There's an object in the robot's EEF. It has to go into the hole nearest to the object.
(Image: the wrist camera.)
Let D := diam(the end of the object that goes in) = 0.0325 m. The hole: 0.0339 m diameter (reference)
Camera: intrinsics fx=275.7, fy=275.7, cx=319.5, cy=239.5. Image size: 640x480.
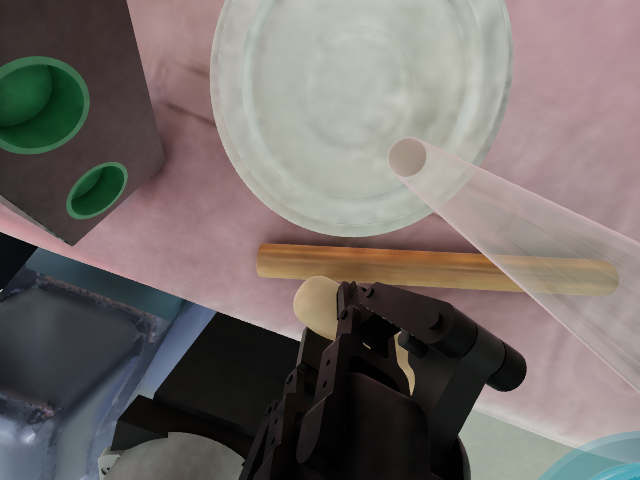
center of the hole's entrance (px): (99, 191)
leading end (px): (299, 289)
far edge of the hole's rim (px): (114, 199)
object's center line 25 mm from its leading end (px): (331, 310)
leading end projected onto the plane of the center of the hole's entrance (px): (113, 170)
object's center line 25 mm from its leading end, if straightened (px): (331, 310)
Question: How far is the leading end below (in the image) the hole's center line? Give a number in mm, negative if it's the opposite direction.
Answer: -14
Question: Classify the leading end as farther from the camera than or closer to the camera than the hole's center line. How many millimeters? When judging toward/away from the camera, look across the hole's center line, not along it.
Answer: 3 mm closer
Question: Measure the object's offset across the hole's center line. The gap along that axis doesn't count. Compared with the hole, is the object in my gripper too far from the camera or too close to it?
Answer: It's too close to the camera.
